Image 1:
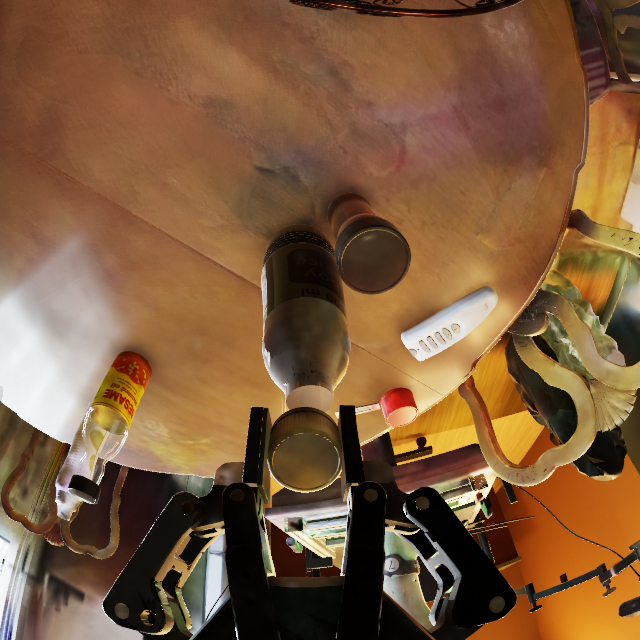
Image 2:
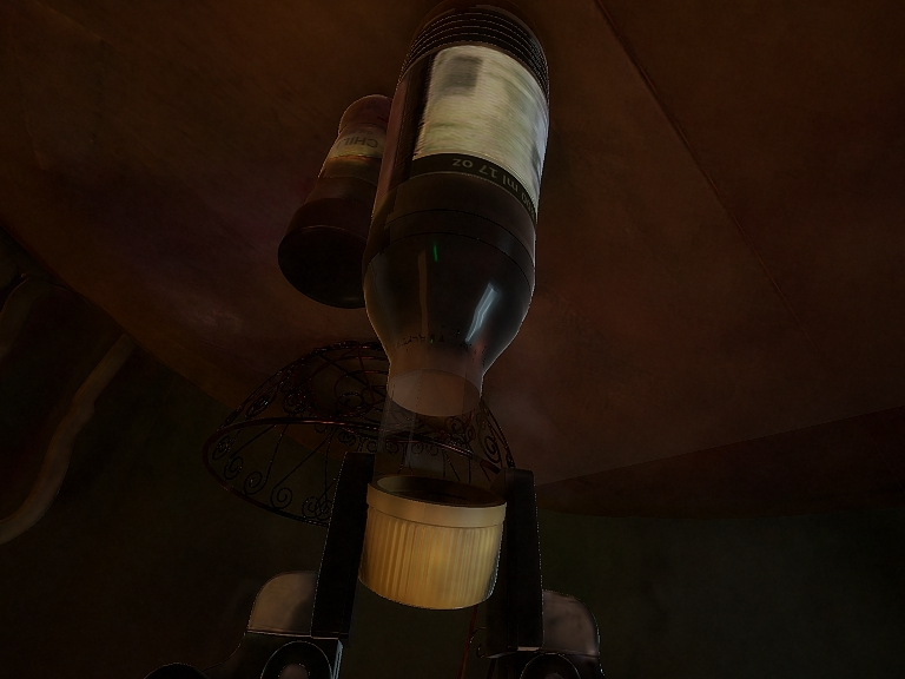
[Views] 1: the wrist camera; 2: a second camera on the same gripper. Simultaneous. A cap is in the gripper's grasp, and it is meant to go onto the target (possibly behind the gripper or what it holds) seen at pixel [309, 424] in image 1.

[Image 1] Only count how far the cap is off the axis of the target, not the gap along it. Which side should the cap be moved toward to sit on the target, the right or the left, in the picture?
right
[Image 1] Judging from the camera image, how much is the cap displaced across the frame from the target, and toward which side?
2.6 mm toward the left
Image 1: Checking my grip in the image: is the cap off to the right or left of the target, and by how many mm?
Left, 2.6 mm
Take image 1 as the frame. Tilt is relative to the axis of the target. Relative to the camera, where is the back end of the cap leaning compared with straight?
Toward the camera
